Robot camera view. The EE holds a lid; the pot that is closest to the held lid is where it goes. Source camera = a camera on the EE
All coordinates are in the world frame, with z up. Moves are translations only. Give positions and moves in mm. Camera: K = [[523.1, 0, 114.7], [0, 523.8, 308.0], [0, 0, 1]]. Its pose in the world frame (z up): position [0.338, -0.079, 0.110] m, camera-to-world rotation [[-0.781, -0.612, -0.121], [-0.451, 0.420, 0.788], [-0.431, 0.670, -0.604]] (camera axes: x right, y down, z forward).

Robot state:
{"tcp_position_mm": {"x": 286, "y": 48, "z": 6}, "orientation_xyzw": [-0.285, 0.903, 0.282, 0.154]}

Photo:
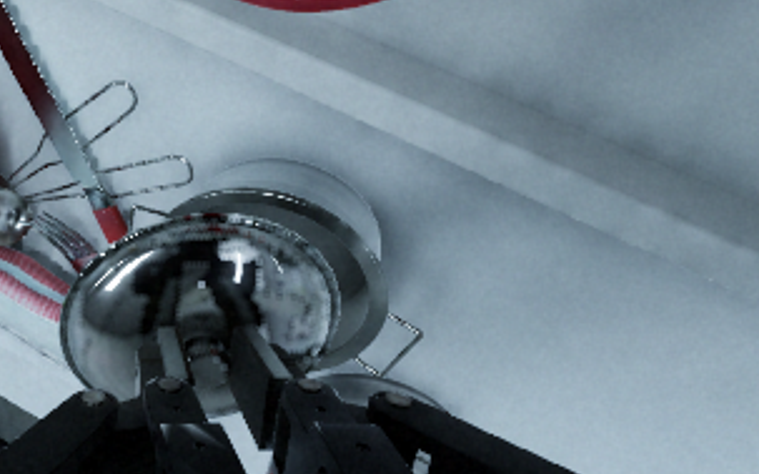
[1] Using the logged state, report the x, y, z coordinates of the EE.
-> {"x": 286, "y": 48, "z": 6}

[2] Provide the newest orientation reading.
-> [-0.285, 0.903, 0.282, 0.154]
